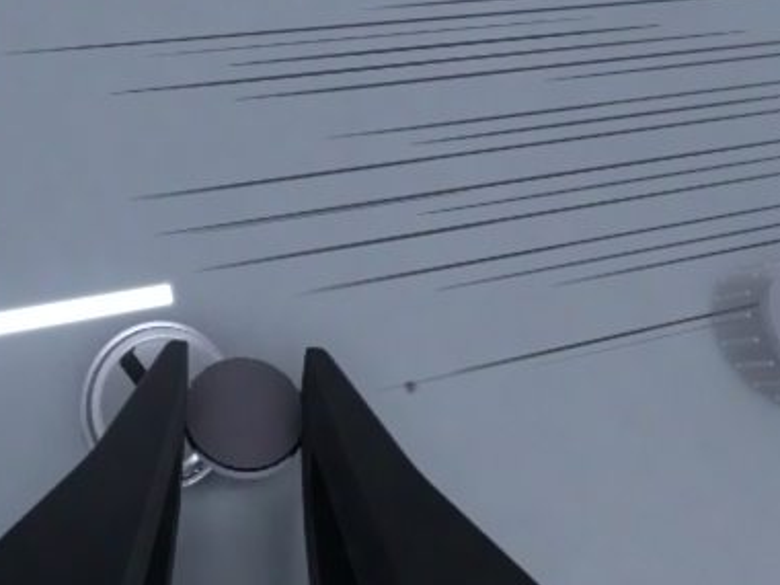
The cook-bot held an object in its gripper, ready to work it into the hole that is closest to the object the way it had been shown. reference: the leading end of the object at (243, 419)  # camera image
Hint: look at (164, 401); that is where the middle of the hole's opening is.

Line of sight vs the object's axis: 31 degrees
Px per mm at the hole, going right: 5.6

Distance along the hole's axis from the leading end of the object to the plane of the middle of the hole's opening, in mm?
Hard to tell when looking along the axis: roughly 3 to 17 mm. A side view would settle it.
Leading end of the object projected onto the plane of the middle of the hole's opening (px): (228, 419)

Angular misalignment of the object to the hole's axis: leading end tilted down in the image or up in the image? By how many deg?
Down, 30 degrees

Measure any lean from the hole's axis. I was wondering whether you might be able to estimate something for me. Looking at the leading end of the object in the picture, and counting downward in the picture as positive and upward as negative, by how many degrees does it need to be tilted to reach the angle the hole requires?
-30°

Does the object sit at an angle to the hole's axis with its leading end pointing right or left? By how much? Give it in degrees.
Right, 8 degrees

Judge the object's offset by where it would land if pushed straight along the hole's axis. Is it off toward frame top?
No

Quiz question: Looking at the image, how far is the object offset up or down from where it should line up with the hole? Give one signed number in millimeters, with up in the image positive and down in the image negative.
-3.0 mm
